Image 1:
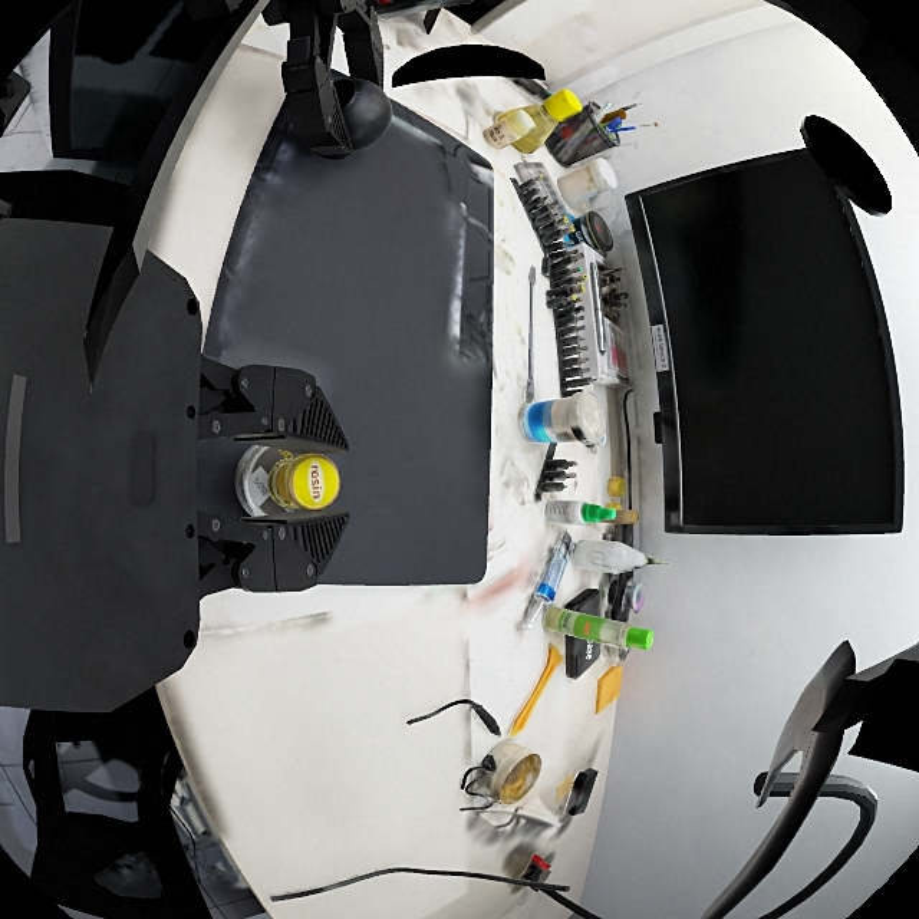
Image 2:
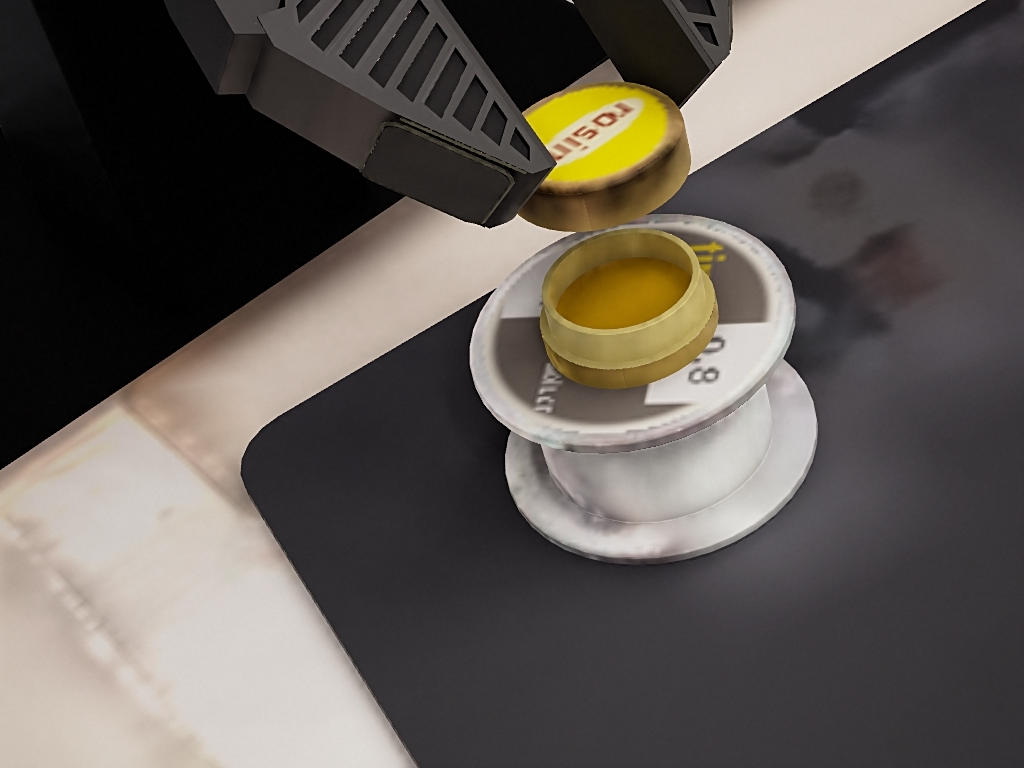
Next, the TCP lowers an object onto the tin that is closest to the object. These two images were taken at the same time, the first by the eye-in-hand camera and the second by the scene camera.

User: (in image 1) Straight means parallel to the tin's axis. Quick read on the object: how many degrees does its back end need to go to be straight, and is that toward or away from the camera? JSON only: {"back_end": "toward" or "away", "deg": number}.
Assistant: {"back_end": "away", "deg": 2}
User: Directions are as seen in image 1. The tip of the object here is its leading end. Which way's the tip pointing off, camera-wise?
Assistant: Away from the camera.
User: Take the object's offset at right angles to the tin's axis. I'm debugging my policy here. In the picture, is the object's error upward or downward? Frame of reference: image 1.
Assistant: Upward
